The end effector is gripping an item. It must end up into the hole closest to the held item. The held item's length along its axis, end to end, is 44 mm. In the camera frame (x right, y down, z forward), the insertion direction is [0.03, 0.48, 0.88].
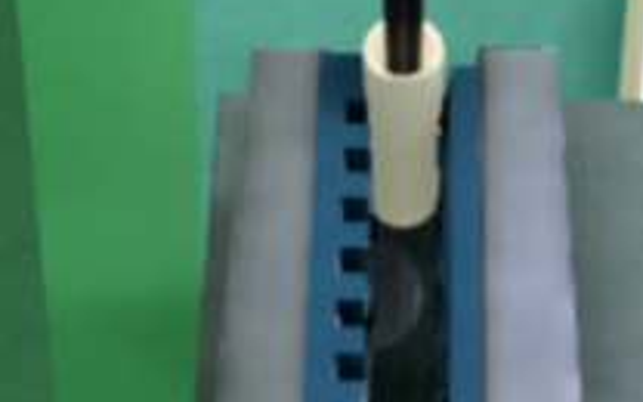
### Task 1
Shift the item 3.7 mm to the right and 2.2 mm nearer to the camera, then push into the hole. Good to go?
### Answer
No. That move goes the wrong way. Move the item 3.7 mm to the left and 2.2 mm nearer to the camera. Then push it straight in.

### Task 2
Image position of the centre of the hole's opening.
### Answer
x=359, y=294

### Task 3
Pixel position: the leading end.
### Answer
x=403, y=204

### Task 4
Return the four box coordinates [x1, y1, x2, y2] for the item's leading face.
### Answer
[369, 175, 437, 234]

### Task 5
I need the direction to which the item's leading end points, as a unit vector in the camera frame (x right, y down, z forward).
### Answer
[0.04, 0.49, 0.87]

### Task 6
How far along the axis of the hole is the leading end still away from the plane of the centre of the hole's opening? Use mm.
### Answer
12.7 mm

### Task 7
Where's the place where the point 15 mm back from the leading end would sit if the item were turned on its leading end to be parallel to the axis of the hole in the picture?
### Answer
x=405, y=108

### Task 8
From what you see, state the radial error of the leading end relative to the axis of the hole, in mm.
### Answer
4.3
